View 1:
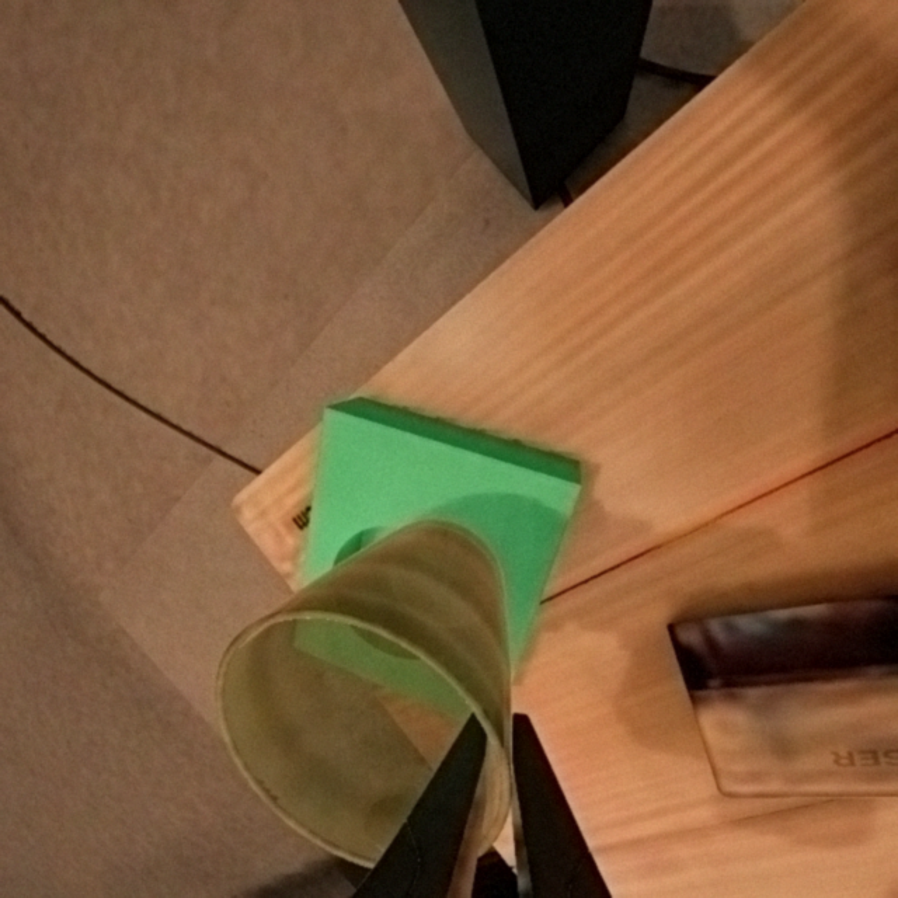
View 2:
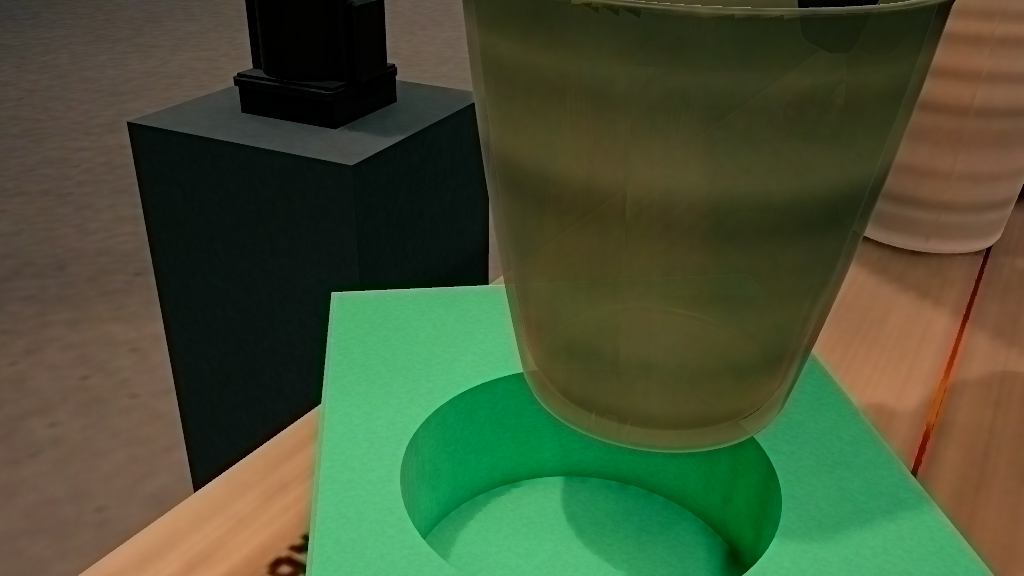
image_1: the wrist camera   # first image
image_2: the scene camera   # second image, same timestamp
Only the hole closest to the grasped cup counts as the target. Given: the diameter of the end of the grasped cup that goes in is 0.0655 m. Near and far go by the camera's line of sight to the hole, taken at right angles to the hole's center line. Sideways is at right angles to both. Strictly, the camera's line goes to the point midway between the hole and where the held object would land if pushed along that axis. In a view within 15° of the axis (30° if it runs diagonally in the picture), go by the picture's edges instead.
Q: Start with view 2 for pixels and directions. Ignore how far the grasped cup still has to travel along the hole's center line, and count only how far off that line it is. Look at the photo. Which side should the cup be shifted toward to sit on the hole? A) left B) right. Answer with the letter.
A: A
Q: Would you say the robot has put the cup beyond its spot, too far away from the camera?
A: Yes
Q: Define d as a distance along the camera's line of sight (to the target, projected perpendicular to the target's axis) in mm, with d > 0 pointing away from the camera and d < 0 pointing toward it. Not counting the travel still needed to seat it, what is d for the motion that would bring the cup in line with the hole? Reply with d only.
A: -26.4
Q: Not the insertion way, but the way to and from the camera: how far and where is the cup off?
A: 26.4 mm too far from the camera
